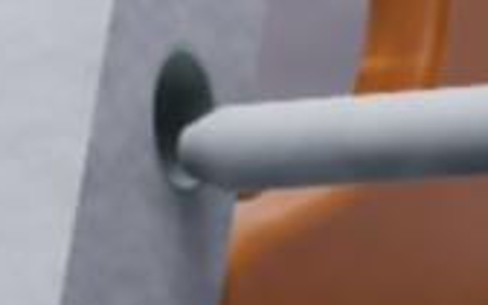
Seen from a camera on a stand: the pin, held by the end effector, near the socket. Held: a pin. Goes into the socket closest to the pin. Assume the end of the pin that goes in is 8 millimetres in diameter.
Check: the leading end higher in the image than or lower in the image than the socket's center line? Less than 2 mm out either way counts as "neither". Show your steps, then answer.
Leading end at (185,152), socket at (184,119)
Gap along the axis ≈ 0.6 mm
Pushed straight in, it lands at (179,152)
Its miss has a component of 33.5 px down in the image
Scale that way ≈ 10.68 px/mm
Offset = 33.5 / 10.68 = 3.1 mm
Answer: lower
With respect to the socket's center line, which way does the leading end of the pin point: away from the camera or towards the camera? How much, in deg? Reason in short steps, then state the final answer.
If it were straight, the pin would be seen about 64° from end-on
It's seen about 71° from end-on
Its rear end leans 71 - 64 = 7° away from the camera, so its leading end points towards the camera
Answer: towards, 7°
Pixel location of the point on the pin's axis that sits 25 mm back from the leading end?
(448,133)
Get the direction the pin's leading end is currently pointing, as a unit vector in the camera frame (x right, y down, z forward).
[-0.90, 0.09, 0.44]
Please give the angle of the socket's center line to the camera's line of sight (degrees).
64°
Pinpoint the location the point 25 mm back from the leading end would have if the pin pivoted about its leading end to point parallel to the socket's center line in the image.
(438,145)
